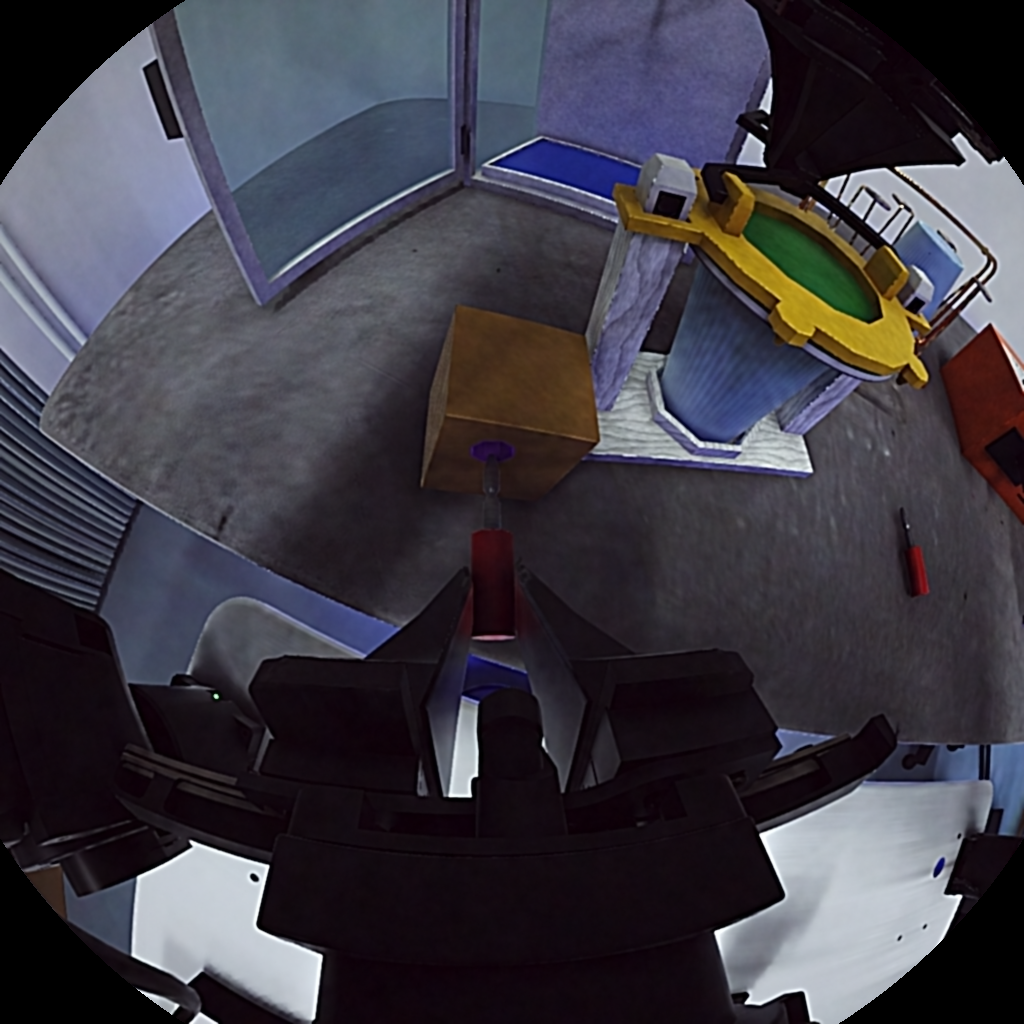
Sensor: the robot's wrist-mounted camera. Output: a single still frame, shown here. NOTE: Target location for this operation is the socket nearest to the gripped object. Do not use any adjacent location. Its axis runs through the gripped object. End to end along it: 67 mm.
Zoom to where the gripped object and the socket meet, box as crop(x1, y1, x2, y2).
crop(370, 400, 600, 630)
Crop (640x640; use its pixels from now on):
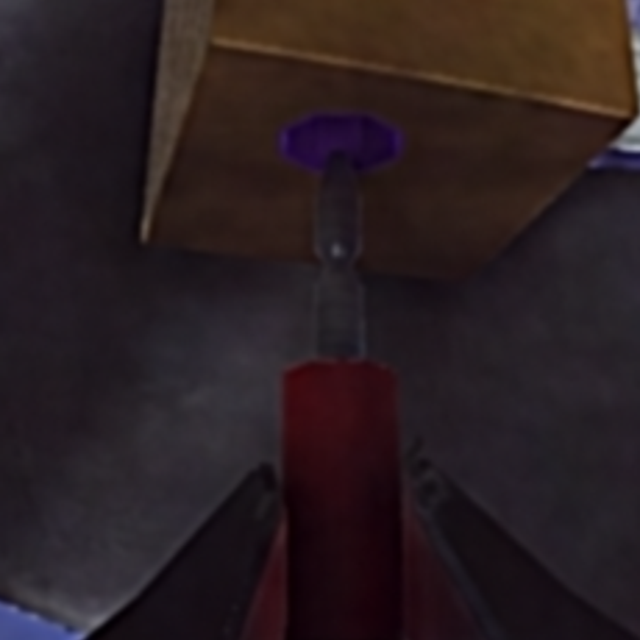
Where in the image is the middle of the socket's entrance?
(340, 144)
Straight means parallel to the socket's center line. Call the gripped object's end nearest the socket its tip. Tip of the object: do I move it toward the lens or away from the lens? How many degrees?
Toward the lens, 3°
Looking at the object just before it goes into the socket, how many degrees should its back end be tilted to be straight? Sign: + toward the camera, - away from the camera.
-3°
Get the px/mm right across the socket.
7.3
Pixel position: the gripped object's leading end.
(337, 153)
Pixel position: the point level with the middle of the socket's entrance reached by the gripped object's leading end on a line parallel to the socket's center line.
(338, 137)
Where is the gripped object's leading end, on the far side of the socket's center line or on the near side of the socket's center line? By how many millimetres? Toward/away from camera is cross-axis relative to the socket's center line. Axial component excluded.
Near side, 2 mm
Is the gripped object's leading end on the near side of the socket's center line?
Yes
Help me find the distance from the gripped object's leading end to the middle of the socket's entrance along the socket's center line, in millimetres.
2 mm
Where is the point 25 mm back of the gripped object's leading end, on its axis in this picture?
(338, 324)
